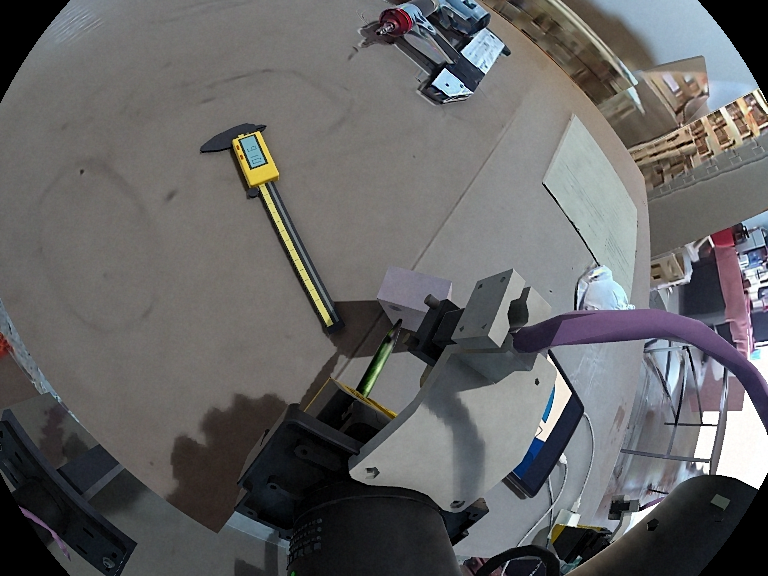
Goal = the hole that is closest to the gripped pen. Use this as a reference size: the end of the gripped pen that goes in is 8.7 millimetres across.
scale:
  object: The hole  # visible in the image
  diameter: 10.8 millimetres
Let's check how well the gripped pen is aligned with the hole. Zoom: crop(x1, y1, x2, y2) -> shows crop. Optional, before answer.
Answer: crop(360, 270, 460, 370)
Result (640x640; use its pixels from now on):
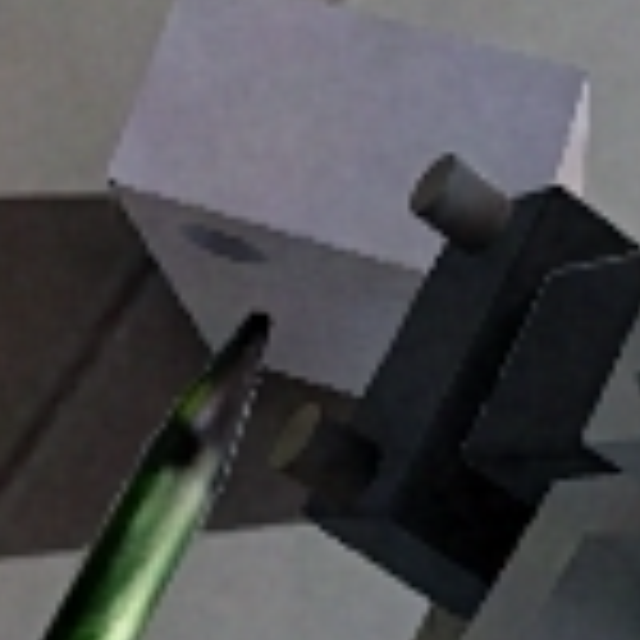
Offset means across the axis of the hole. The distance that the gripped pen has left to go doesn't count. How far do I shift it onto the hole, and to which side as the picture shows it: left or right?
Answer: 7.3 mm to the left
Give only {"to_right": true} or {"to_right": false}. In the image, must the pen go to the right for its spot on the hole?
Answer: {"to_right": false}
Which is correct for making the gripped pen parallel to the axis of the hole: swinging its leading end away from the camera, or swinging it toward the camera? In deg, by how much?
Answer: 9 degrees toward
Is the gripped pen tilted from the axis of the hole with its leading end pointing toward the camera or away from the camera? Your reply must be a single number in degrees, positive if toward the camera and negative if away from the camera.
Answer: -9
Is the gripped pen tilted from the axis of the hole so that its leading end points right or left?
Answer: right
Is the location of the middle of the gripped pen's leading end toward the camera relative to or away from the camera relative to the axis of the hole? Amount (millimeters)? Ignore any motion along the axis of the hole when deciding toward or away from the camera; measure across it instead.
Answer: Unclear from this view: probably between 14.0 mm toward and 1.0 mm toward. I'd look again from closer, or from another side.
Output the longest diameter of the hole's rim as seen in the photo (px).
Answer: 92
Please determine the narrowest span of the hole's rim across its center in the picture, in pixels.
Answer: 23
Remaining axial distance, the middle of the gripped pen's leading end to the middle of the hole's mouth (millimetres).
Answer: 6.4 mm
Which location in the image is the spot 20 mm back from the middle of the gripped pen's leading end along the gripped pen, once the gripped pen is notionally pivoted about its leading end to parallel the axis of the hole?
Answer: [205, 473]
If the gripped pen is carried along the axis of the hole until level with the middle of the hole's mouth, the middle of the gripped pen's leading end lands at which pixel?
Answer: [283, 259]
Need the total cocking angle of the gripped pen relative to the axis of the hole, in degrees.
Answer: 12
